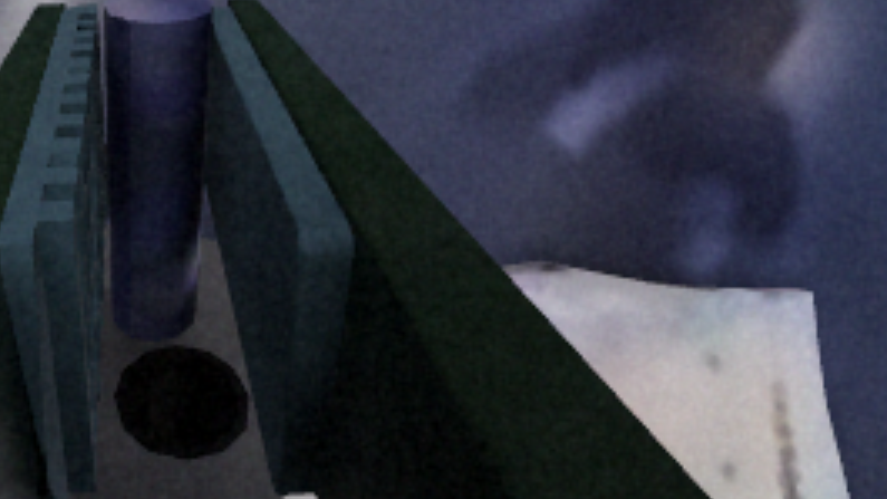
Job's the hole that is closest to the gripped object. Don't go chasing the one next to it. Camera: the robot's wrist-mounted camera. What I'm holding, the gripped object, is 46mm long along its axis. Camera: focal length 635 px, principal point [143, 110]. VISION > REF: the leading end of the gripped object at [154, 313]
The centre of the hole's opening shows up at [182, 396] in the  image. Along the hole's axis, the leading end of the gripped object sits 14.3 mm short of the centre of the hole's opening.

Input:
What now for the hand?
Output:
Swing the gripped object's tail end 5° away from the camera, pivoting on its leading end. Move the gripped object 4.6 mm right. Then slide it straight in.
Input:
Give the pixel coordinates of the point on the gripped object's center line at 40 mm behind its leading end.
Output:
[155, 46]
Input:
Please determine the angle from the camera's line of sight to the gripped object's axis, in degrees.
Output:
47°
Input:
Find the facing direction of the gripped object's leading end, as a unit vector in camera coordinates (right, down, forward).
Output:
[0.00, 0.90, 0.43]
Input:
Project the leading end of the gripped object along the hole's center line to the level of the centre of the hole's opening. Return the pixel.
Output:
[151, 392]
